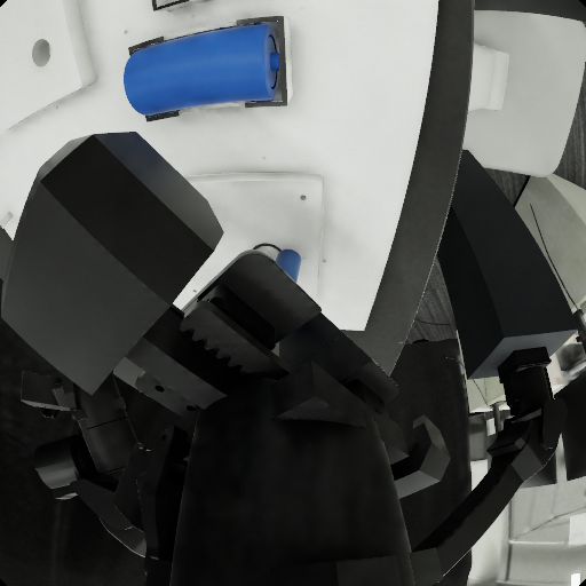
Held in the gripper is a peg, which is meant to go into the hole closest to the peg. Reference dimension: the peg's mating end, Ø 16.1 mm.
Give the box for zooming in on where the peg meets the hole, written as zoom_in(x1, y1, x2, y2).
zoom_in(220, 200, 340, 320)
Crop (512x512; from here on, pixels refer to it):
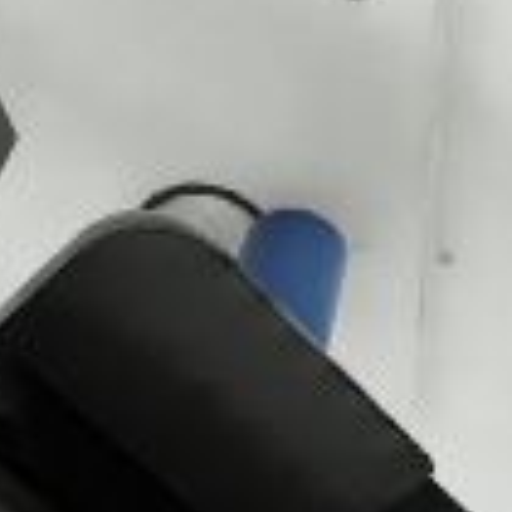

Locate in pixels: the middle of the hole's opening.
(204, 235)

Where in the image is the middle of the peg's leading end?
(295, 250)

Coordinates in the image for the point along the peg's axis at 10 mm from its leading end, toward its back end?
(284, 290)

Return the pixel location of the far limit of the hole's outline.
(199, 272)

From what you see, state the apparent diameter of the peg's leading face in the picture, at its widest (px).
107 px

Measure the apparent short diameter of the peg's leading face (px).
85 px

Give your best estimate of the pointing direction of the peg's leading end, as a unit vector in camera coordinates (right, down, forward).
[0.15, -0.67, 0.73]

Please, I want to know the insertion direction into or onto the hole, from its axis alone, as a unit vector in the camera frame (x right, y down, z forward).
[0.10, -0.79, 0.60]

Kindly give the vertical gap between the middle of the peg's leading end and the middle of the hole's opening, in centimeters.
0.35 cm

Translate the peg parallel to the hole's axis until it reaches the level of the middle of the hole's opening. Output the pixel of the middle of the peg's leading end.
(298, 234)

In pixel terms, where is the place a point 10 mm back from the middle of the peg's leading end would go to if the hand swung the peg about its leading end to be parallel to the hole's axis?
(288, 300)

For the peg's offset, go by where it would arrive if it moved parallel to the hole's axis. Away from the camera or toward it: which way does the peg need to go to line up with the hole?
away
